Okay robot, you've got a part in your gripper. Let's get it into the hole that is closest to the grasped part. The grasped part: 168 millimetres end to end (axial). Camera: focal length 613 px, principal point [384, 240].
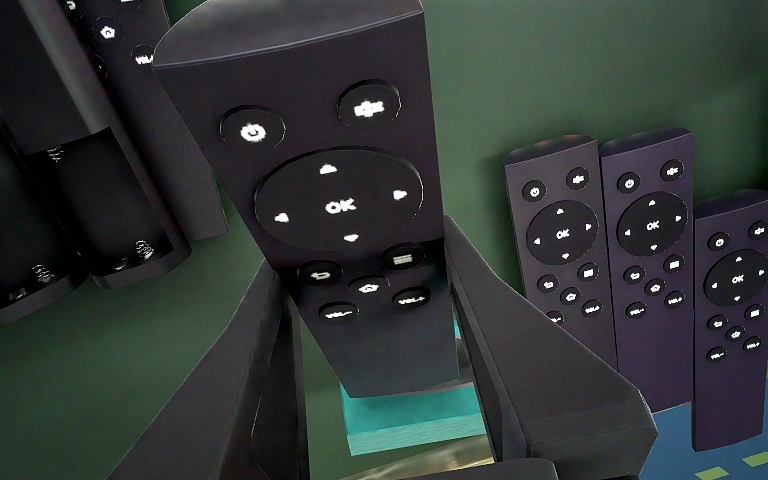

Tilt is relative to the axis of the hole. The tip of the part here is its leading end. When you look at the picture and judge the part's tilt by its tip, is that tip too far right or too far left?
The tip is too far right.
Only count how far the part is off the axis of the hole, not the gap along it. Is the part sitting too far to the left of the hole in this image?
Yes
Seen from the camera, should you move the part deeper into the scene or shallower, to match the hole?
Deeper
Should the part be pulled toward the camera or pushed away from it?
pushed
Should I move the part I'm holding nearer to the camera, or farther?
I should move it farther.
